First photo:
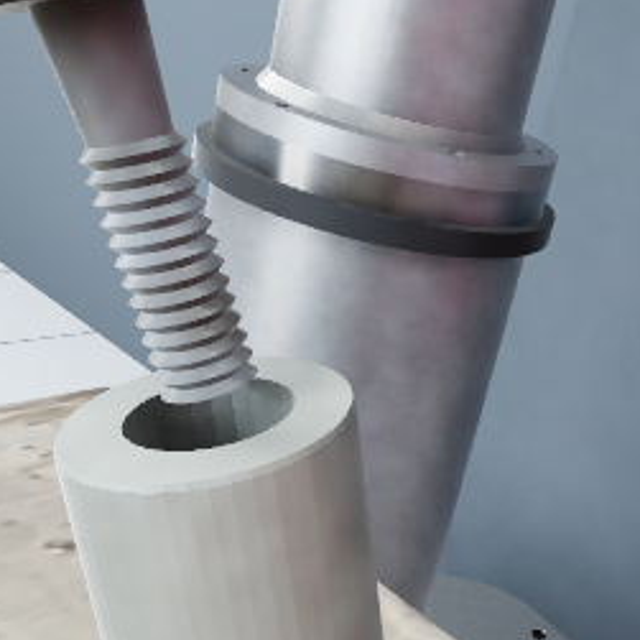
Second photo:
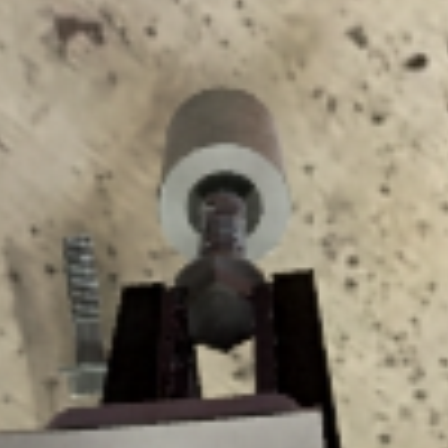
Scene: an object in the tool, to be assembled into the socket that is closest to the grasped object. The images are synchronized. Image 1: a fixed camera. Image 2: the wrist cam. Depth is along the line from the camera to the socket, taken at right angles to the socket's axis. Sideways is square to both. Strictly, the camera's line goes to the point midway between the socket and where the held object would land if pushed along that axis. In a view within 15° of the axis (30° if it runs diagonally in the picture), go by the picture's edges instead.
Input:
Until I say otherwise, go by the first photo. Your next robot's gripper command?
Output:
Swing the object's back end 6.9° right and 4.0° towards the camera, pivoting on its leading end. Then push it straight in.
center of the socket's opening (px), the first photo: (210, 411)
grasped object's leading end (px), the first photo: (210, 382)
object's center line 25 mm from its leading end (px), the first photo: (108, 70)
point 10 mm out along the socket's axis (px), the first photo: (189, 297)
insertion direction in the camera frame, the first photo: [0.02, 0.93, 0.38]
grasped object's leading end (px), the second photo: (223, 210)
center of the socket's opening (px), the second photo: (224, 208)
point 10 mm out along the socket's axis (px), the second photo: (224, 226)
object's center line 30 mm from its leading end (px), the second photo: (221, 296)
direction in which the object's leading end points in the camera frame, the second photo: [0.00, -0.45, 0.90]
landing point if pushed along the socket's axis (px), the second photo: (222, 206)
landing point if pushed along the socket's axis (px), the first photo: (215, 409)
